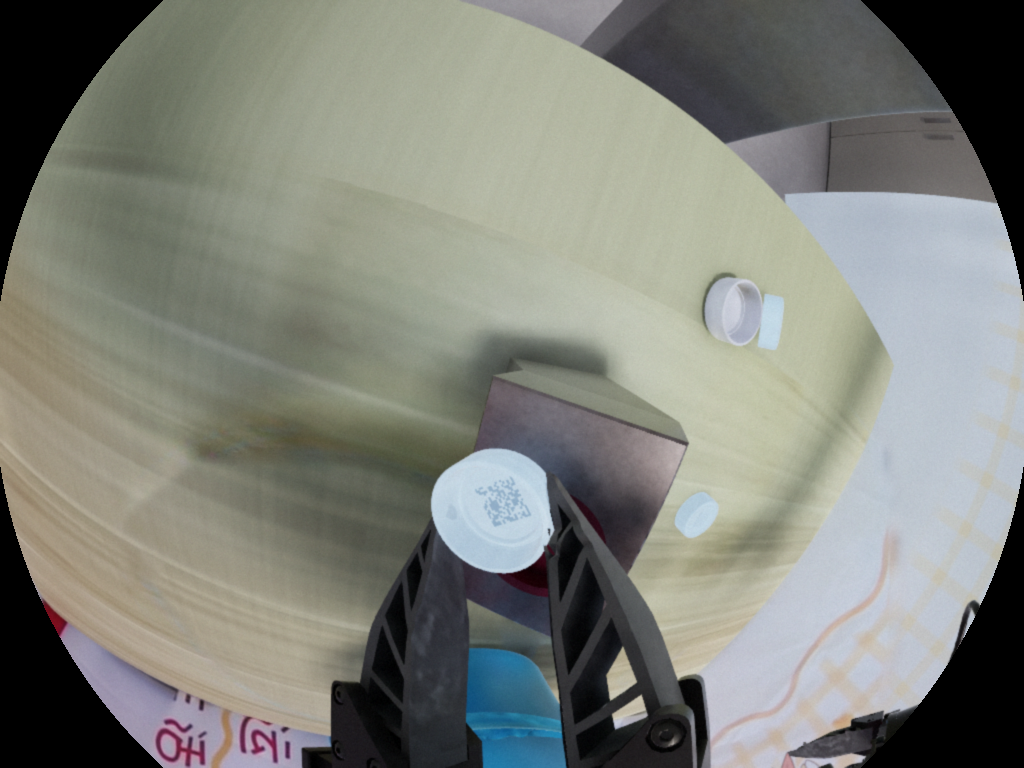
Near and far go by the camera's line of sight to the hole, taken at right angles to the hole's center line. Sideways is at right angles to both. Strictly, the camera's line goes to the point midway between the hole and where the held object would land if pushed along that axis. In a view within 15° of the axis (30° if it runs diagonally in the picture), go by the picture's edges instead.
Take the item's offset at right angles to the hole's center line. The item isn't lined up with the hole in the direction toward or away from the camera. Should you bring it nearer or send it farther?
Farther
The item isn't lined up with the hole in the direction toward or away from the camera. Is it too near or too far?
Too near
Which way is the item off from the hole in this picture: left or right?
left
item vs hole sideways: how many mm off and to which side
16.7 mm, left
